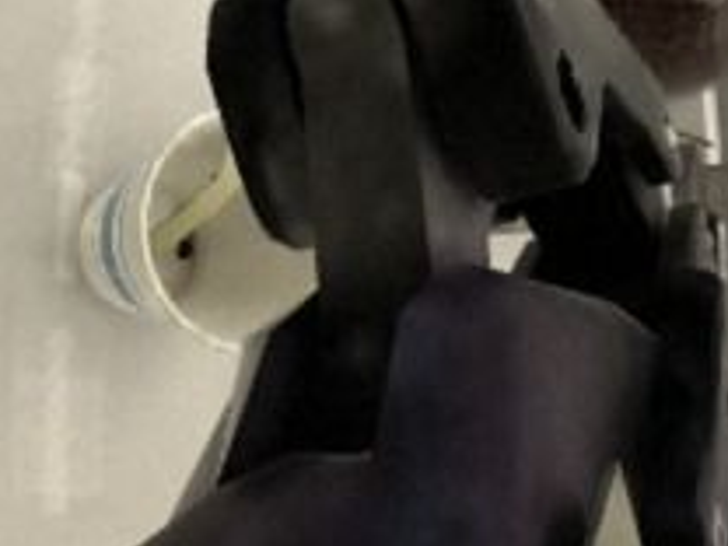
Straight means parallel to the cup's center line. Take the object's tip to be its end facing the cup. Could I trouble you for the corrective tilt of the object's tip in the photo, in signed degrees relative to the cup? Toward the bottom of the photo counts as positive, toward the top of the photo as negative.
+3°
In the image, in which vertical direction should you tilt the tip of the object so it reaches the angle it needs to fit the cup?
Down
